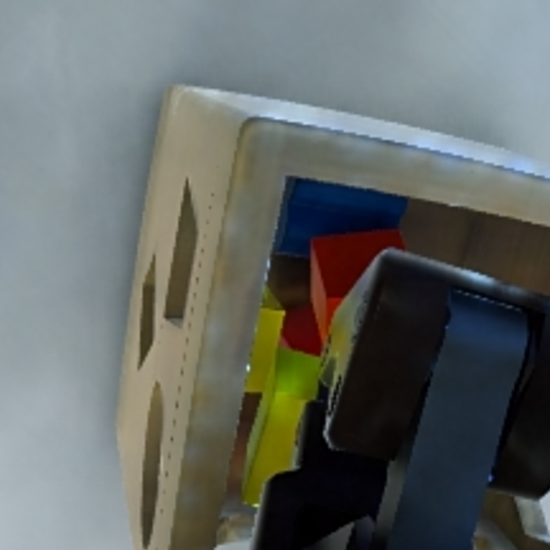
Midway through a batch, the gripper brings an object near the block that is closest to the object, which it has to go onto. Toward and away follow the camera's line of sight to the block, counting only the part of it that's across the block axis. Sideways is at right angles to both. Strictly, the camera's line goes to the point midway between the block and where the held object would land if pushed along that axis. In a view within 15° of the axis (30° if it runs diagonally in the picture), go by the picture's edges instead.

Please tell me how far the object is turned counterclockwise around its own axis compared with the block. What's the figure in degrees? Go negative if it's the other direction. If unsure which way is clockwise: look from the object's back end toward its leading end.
-5.5
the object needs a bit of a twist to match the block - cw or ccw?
ccw
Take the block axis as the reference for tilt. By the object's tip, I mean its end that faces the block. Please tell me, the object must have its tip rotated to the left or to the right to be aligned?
To the left.
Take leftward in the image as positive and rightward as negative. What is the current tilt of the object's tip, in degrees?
-12.5°
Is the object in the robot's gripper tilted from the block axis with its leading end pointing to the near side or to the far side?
Far side
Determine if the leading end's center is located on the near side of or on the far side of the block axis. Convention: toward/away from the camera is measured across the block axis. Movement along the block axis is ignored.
Far side
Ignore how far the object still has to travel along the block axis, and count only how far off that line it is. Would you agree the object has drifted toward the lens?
No
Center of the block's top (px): [232, 349]
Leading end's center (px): [316, 411]
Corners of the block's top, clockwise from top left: [192, 300], [286, 309], [269, 394], [179, 389]
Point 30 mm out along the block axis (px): [252, 389]
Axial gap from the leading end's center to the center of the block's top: 46.8 mm
